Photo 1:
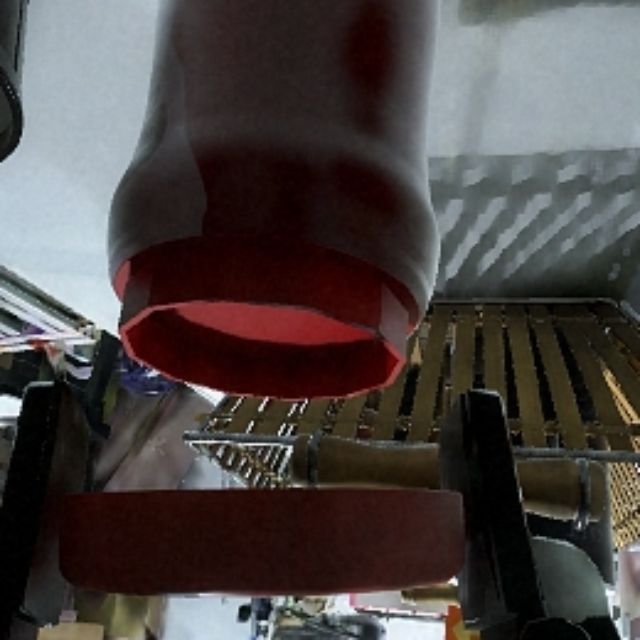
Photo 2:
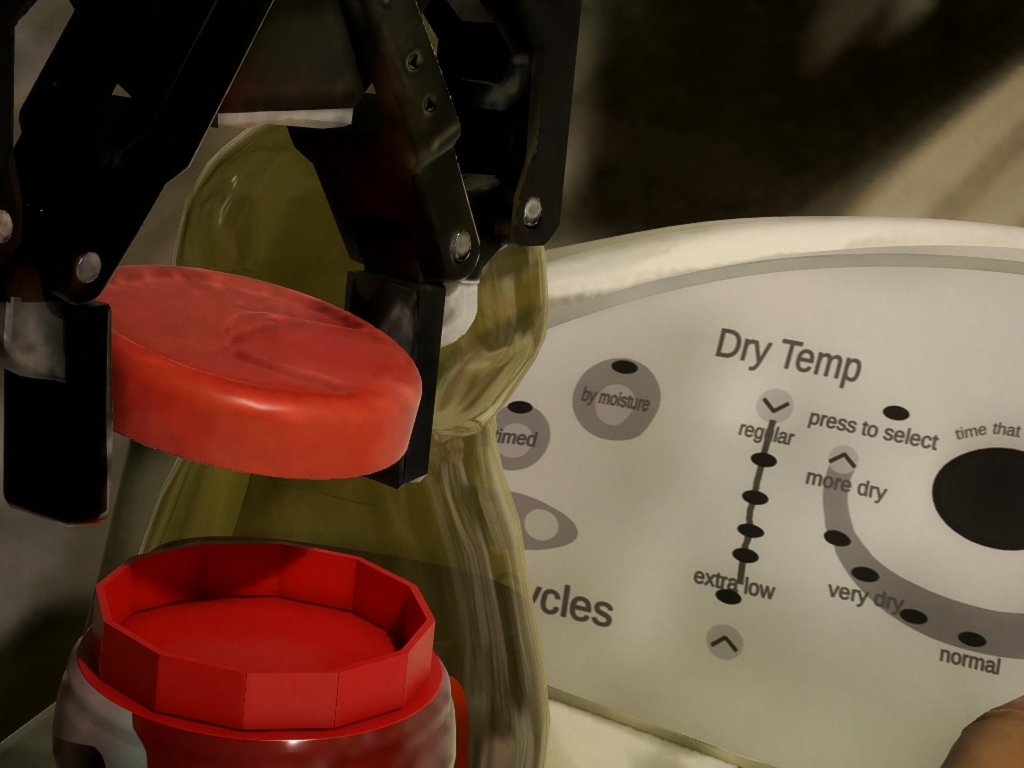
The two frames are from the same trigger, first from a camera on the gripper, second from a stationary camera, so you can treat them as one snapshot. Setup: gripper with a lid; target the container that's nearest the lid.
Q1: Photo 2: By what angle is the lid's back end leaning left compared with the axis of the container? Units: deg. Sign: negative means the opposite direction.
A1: -10

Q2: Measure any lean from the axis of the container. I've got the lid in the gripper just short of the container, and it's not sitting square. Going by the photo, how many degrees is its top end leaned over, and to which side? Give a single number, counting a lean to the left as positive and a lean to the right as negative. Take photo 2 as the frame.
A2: -10°

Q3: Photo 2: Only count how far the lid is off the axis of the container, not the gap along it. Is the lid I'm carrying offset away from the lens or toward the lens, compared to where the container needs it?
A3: It's offset away from the lens.

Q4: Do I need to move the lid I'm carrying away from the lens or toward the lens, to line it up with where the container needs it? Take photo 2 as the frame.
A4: I need to move it toward the lens.

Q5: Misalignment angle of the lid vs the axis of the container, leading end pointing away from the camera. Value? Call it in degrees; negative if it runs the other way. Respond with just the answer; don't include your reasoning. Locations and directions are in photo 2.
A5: +2
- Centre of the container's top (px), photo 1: (261, 359)
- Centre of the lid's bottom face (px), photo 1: (264, 494)
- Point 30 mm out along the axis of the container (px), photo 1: (245, 505)
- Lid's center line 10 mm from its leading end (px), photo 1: (264, 556)
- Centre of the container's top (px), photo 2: (265, 602)
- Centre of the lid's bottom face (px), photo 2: (226, 400)
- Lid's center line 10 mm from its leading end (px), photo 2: (239, 348)
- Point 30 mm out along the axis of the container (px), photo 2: (278, 438)
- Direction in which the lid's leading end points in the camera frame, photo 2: [-0.27, 0.91, 0.31]
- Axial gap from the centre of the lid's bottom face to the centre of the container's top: 31 mm
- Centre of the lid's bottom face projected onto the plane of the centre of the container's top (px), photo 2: (215, 563)
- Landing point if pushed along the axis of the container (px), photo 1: (281, 327)
